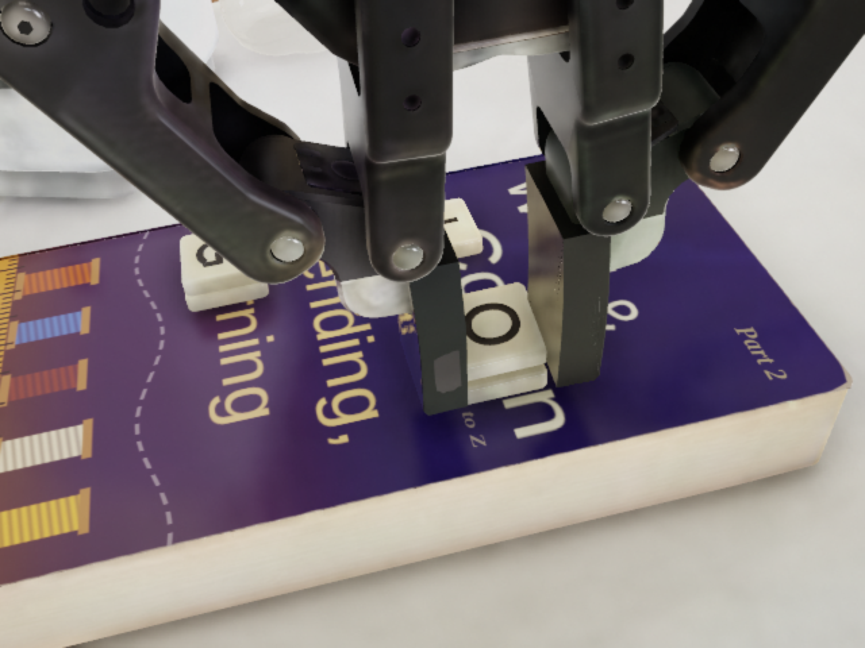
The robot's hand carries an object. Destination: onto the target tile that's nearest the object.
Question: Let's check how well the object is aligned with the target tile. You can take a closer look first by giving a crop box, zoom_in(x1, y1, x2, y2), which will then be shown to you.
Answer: zoom_in(360, 240, 590, 470)
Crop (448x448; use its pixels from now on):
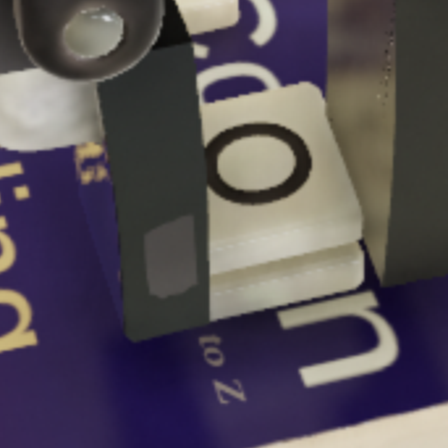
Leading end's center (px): (255, 188)
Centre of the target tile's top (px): (256, 216)
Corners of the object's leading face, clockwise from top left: (145, 138), (315, 101), (370, 239), (190, 281)
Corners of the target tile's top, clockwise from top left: (149, 176), (315, 141), (369, 259), (192, 298)
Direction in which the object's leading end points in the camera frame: [0.05, 0.61, 0.79]
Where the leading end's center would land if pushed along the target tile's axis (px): (257, 229)
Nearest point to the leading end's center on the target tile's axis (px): (254, 175)
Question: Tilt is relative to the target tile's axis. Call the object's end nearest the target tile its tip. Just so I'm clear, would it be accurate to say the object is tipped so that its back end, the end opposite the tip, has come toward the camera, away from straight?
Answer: Yes
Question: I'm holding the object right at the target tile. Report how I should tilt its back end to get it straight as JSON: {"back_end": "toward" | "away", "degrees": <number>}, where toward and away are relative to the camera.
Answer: {"back_end": "away", "degrees": 9}
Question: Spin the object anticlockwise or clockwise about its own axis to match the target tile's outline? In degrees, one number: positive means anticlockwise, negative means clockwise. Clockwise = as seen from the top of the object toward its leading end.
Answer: 0
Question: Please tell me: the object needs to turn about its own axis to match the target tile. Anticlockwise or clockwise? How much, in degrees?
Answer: 0°
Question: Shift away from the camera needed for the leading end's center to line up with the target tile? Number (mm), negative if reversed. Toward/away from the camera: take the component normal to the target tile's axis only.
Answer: 2.0
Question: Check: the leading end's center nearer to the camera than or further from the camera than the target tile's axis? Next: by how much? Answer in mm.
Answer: 2.0 mm nearer
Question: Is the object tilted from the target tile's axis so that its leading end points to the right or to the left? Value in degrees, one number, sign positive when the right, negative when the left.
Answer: -2
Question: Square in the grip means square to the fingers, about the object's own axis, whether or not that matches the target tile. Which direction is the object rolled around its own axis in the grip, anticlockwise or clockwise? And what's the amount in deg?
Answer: 1° anticlockwise
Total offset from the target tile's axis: 2.0 mm
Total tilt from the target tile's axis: 10°
